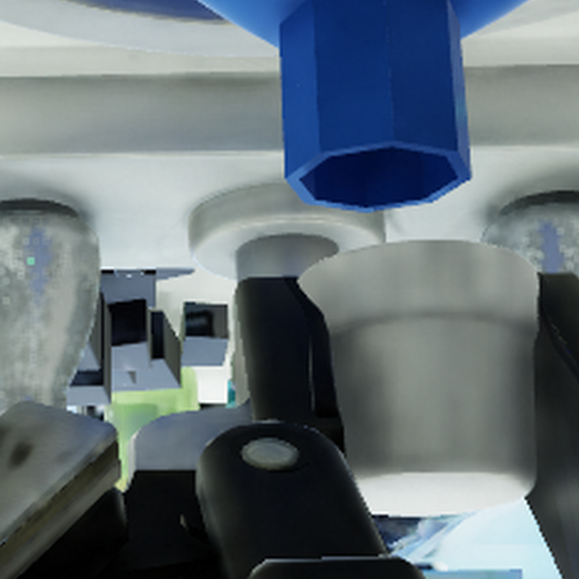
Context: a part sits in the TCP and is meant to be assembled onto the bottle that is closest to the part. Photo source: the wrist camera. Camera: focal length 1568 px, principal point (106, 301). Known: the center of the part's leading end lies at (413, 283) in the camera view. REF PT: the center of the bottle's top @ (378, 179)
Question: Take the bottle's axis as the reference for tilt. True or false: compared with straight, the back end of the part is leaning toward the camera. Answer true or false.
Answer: true
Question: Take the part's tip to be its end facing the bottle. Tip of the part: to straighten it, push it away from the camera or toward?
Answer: Toward
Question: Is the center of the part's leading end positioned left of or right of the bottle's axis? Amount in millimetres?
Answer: 3 mm right
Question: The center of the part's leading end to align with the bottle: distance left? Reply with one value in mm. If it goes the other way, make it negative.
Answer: 3
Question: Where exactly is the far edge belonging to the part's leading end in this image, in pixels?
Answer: (415, 322)
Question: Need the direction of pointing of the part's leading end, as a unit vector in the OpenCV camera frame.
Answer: [0.00, -0.94, 0.34]
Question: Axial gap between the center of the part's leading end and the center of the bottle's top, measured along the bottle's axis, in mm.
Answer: 12 mm
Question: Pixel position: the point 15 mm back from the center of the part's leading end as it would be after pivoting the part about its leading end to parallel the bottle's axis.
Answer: (423, 420)
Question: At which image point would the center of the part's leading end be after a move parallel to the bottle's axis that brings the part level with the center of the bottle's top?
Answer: (406, 177)
